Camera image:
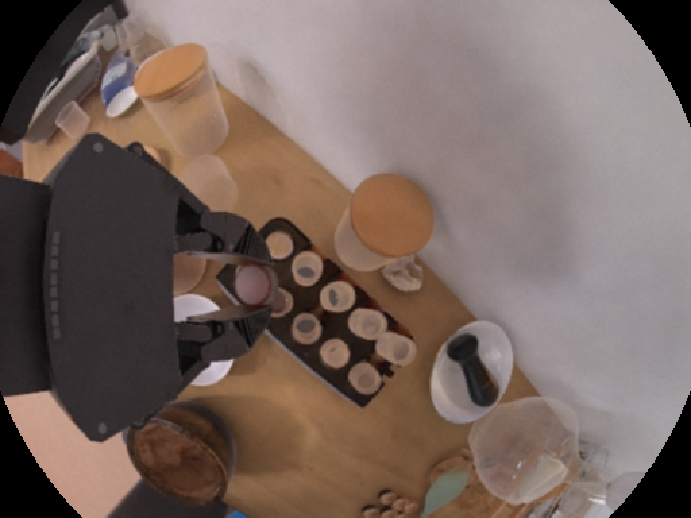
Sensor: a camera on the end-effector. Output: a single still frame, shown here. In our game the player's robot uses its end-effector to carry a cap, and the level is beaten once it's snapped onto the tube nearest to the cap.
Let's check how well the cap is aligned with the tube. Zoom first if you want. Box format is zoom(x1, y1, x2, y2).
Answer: zoom(200, 210, 340, 350)
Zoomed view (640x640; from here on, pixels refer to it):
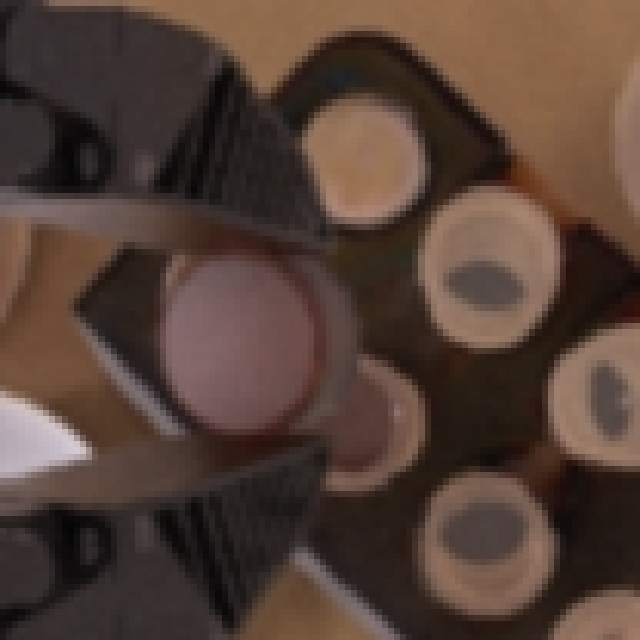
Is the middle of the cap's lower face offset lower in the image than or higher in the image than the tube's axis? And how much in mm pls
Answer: Higher, 13.1 mm
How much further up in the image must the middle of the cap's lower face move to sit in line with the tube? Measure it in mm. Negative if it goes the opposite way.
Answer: -13.1
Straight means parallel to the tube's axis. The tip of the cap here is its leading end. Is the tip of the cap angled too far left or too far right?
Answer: Too far right
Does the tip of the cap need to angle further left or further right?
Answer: Further left
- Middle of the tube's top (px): (341, 421)
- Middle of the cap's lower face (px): (276, 340)
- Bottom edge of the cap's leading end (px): (278, 434)
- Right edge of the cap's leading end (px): (362, 344)
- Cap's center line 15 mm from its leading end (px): (237, 343)
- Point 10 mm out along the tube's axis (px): (336, 421)
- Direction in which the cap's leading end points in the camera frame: [0.08, 0.06, 0.99]
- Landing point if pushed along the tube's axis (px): (306, 353)
